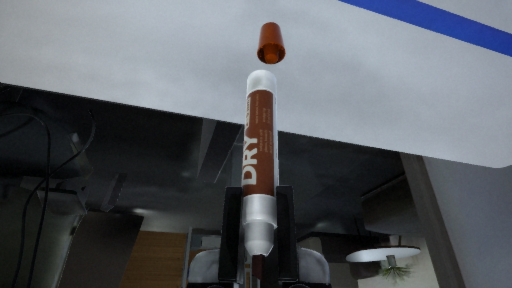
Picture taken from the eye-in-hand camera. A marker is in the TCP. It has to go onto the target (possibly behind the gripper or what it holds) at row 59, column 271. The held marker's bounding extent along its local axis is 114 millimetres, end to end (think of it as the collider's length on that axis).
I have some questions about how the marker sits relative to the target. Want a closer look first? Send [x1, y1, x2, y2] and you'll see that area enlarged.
[190, 20, 310, 140]
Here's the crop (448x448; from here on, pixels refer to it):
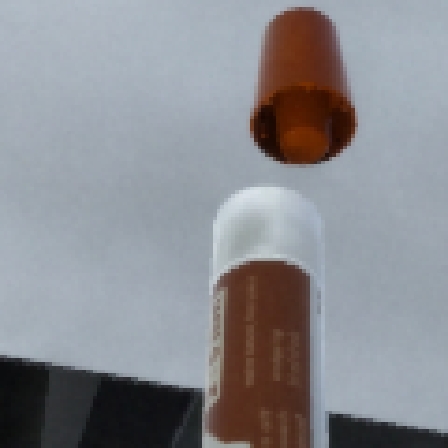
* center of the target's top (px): [304, 147]
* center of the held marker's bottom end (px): [268, 226]
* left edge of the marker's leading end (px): [214, 227]
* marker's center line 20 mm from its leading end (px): [266, 314]
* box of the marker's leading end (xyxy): [214, 183, 321, 265]
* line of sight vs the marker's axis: 41°
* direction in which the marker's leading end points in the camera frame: [0.02, -0.81, 0.59]
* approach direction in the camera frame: [0.00, -0.87, 0.50]
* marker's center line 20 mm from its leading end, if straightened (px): [269, 323]
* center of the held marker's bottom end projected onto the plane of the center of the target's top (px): [266, 137]

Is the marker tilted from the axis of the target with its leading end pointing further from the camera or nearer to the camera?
further

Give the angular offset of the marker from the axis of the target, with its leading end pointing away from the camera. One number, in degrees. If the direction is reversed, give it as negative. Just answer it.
+6

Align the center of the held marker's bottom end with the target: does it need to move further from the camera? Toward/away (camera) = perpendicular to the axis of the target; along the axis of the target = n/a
yes
